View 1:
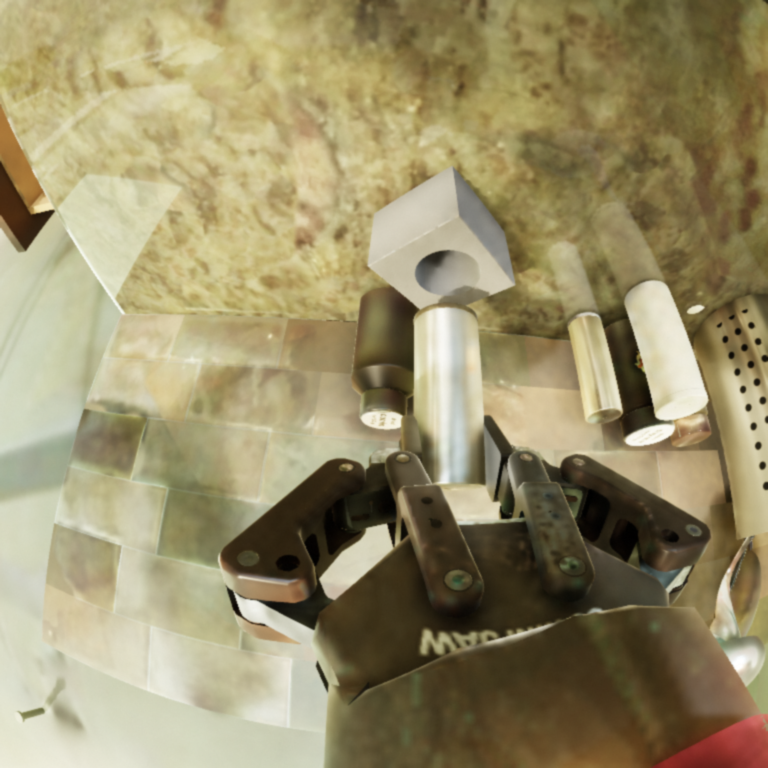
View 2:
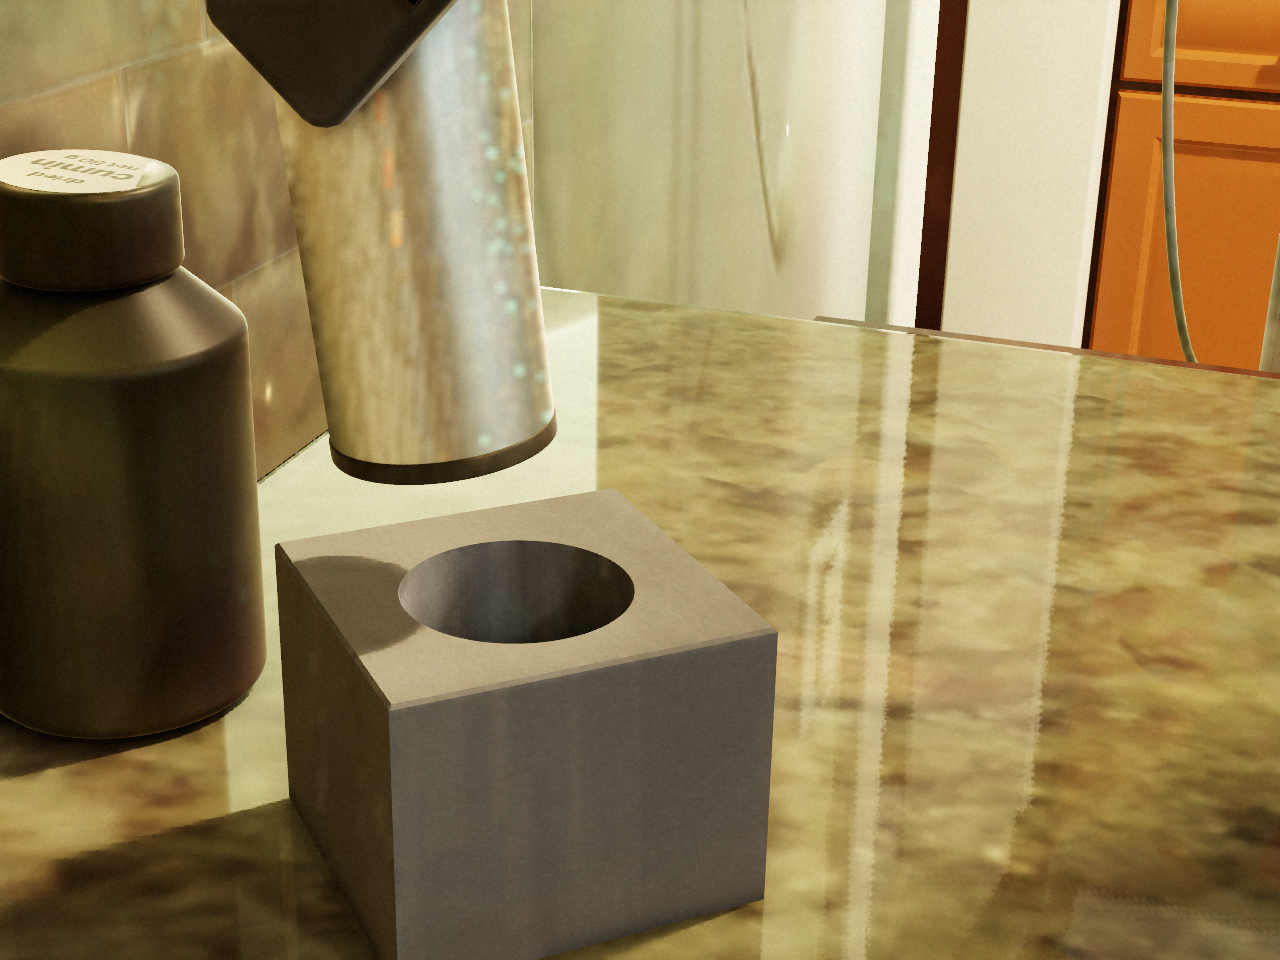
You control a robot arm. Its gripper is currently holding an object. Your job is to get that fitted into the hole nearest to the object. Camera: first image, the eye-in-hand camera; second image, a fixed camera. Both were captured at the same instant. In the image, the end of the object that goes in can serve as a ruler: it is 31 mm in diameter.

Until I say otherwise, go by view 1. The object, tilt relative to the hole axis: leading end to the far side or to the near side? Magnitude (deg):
7° to the near side
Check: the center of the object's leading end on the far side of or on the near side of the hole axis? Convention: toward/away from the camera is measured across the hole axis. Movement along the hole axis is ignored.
Far side
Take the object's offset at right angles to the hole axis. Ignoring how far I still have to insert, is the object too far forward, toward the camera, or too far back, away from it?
It's too far back.
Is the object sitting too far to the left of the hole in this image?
Yes
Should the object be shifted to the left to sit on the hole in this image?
No
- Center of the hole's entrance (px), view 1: (447, 274)
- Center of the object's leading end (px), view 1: (445, 319)
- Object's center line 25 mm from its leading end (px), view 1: (447, 366)
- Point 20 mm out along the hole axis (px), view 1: (449, 305)
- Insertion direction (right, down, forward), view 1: [0.06, -0.89, 0.46]
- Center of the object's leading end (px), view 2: (445, 441)
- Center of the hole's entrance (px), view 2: (516, 589)
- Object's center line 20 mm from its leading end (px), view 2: (424, 301)
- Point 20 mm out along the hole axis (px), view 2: (516, 455)
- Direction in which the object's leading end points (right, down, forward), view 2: [0.10, 0.92, 0.38]
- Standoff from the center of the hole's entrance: 21 mm
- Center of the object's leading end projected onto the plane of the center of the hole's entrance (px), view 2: (448, 577)
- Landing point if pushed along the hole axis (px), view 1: (444, 288)
